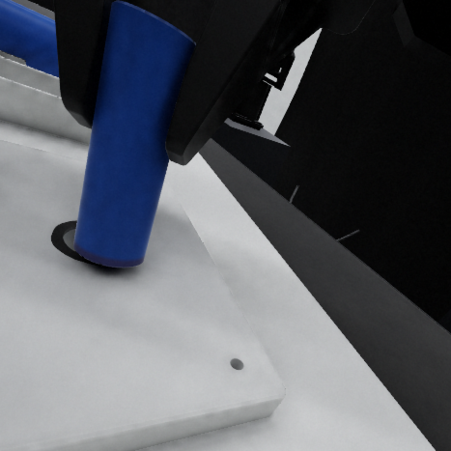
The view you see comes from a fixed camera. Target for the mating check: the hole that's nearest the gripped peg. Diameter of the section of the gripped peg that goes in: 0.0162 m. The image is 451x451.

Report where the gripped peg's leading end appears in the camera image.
(110, 253)
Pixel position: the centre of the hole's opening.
(100, 241)
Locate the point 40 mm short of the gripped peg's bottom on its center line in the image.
(145, 80)
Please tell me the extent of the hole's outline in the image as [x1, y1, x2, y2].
[62, 224, 134, 260]
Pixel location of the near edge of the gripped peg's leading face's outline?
(107, 267)
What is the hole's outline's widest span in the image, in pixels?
73 px
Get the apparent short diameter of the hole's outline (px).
34 px
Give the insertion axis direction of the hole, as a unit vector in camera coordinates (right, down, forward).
[-0.42, 0.76, 0.50]
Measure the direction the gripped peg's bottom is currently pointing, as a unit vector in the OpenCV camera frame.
[-0.37, 0.85, 0.37]
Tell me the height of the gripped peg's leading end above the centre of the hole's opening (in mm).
2 mm
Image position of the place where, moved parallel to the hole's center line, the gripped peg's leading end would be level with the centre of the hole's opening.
(108, 261)
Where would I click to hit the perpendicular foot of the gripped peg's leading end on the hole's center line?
(101, 234)
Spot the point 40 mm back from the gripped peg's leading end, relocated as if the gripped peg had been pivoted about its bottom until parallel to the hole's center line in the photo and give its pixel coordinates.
(146, 82)
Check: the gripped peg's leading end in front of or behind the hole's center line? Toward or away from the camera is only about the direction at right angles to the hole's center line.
in front
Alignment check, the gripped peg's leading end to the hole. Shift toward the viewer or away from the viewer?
away
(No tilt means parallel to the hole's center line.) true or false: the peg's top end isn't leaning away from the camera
false
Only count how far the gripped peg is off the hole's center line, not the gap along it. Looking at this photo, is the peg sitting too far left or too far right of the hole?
It's sitting too far right.
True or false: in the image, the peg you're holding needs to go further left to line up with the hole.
True
